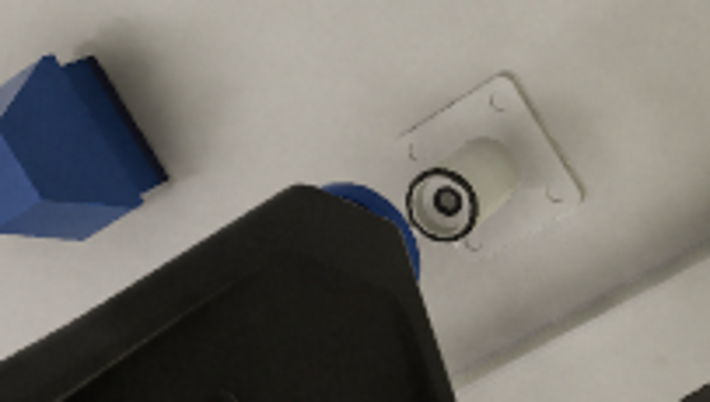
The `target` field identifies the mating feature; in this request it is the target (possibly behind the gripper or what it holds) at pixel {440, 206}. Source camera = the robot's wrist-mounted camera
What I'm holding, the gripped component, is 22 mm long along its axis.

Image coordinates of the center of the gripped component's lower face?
(355, 251)
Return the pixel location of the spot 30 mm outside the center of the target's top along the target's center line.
(324, 294)
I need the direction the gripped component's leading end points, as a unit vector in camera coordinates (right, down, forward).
[0.40, -0.31, 0.86]
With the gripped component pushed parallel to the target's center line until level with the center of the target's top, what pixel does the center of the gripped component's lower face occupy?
(432, 195)
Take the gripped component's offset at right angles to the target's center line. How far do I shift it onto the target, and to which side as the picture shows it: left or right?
0.9 mm to the right
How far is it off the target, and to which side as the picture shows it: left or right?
0.9 mm to the left
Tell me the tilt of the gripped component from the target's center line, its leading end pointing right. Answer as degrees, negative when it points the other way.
+5
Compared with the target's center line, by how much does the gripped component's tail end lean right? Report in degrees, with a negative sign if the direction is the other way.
-5
